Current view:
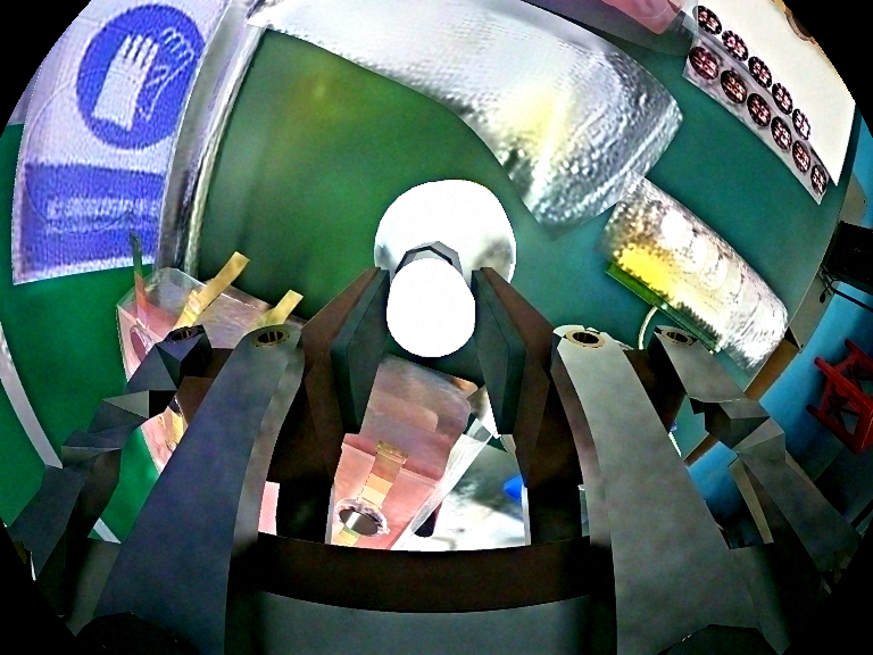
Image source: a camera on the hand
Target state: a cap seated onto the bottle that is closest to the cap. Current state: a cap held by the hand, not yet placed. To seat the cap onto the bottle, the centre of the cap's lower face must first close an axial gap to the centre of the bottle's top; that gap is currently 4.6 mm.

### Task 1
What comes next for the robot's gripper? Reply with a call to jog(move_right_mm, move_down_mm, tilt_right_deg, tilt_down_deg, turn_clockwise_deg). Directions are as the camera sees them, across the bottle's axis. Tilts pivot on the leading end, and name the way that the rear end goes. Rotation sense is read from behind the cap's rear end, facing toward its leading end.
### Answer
jog(-2.5, -6.1, -14, 0, 0)
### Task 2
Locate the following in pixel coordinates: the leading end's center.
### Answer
[428, 297]
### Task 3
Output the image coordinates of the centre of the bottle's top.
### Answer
[425, 277]
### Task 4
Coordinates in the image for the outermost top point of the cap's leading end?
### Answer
[428, 258]
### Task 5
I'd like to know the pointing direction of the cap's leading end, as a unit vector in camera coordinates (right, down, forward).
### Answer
[-0.02, -0.39, 0.92]
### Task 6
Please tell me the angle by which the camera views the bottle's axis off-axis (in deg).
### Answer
19.7°
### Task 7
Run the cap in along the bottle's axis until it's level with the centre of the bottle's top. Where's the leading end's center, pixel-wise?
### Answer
[431, 293]
